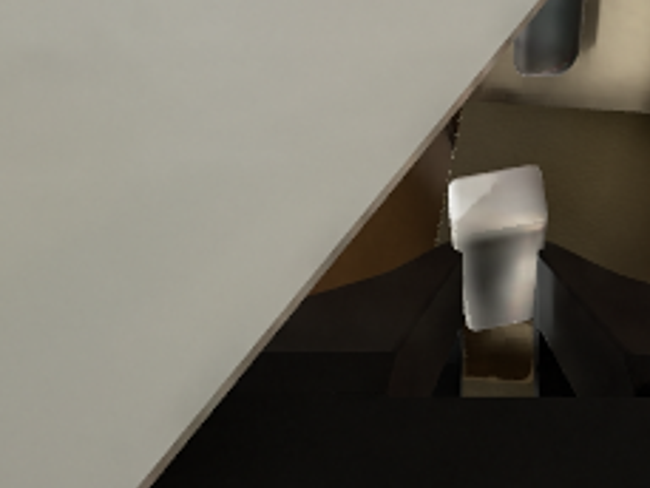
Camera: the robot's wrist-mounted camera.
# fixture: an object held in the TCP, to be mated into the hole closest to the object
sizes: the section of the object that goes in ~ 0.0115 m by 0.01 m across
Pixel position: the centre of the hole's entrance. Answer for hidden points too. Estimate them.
[495, 349]
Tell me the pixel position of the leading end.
[495, 303]
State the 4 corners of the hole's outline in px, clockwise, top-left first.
[461, 319], [535, 325], [530, 382], [452, 375]
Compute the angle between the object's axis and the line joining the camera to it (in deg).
30
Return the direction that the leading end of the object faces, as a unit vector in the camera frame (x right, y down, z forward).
[0.01, 0.62, 0.78]
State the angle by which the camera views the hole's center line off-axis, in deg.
34
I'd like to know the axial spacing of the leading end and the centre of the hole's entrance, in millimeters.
16.9
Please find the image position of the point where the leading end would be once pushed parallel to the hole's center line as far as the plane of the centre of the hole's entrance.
[496, 367]
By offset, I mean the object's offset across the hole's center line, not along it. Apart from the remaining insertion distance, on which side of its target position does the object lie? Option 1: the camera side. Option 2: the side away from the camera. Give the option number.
1
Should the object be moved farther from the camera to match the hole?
Yes
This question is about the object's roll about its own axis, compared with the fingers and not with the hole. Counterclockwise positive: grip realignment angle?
-6°
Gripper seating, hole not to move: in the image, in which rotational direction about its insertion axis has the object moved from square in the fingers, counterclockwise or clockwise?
Counterclockwise
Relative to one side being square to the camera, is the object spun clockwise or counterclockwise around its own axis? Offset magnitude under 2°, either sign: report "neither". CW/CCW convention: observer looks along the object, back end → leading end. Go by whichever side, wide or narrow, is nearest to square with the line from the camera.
counterclockwise
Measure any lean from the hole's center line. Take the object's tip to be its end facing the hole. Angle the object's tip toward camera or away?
toward
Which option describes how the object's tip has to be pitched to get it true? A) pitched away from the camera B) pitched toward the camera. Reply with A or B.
B
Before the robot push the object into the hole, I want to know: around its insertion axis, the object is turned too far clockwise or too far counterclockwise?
Too far counterclockwise
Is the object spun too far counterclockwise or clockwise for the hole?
Counterclockwise
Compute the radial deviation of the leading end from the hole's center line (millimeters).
3.3
